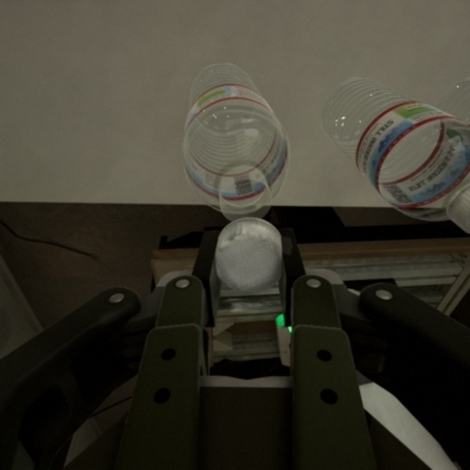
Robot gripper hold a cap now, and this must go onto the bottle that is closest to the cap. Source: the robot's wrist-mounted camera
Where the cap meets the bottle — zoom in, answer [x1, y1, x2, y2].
[160, 130, 330, 300]
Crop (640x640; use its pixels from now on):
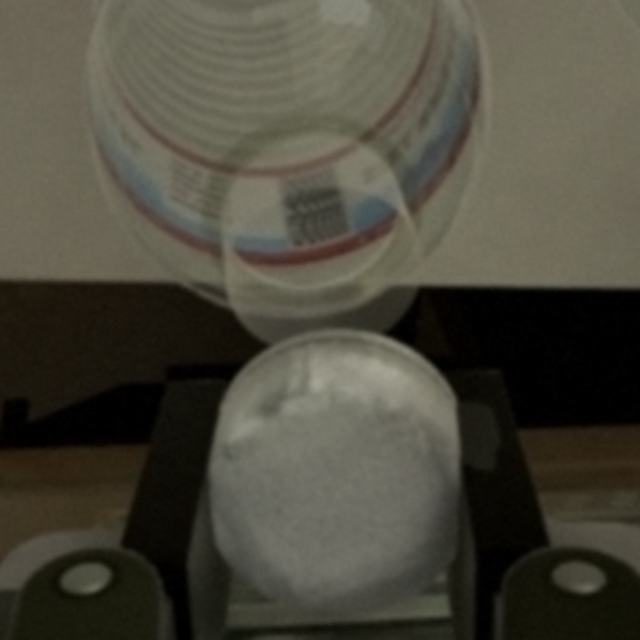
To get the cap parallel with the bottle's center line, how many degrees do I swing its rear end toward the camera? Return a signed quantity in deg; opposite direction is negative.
-14
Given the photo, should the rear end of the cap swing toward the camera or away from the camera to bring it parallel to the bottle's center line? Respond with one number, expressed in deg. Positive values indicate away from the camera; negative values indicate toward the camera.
14
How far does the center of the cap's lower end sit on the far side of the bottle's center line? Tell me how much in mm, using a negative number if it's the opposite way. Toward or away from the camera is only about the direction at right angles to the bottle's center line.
9.1
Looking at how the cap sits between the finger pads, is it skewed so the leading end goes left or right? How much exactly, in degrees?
Right, 1°
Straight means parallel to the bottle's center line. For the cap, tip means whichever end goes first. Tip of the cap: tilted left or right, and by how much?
Right by 7°
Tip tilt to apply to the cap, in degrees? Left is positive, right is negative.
+7°
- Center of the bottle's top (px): [312, 221]
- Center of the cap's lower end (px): [339, 443]
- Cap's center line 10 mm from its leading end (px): [337, 489]
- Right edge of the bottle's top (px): [422, 198]
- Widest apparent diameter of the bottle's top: 223 px
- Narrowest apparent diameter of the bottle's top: 194 px
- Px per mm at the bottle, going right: 7.5
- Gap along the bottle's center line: 34.6 mm
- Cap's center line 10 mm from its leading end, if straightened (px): [351, 504]
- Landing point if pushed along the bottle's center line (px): [308, 281]
